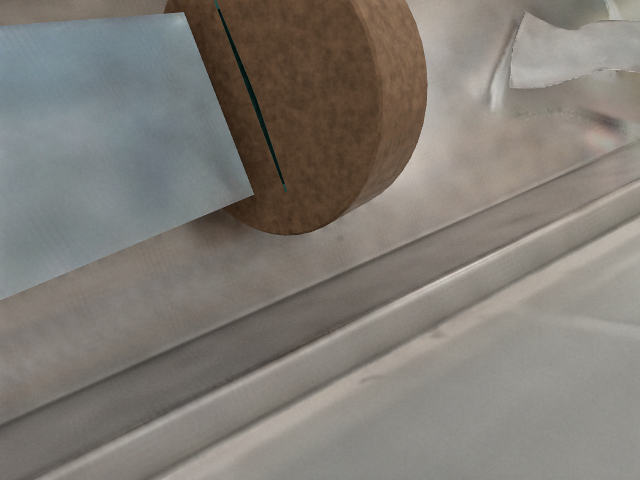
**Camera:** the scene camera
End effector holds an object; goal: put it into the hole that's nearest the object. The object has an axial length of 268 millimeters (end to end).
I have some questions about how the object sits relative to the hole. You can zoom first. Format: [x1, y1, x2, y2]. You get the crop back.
[10, 0, 390, 380]
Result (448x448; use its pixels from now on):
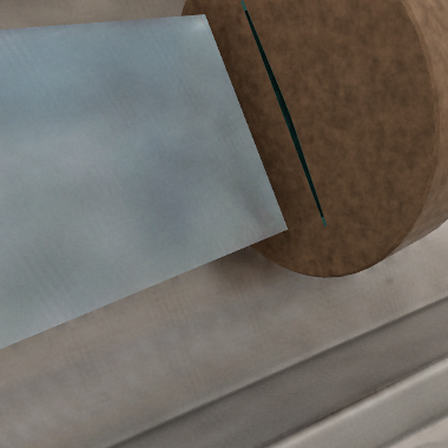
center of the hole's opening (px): [286, 115]
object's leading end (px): [247, 125]
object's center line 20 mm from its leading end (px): [171, 143]
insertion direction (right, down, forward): [0.58, -0.34, 0.74]
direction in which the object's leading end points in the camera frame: [0.63, -0.36, 0.69]
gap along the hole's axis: 0.0112 m
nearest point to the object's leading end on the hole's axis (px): [252, 123]
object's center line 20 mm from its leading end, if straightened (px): [174, 141]
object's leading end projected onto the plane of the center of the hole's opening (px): [281, 117]

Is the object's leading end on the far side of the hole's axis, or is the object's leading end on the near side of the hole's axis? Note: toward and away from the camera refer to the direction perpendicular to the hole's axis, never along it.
far side

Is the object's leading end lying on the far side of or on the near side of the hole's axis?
far side

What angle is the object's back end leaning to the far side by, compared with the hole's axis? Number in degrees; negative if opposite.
4

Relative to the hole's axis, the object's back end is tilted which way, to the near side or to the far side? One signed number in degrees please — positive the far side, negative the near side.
4
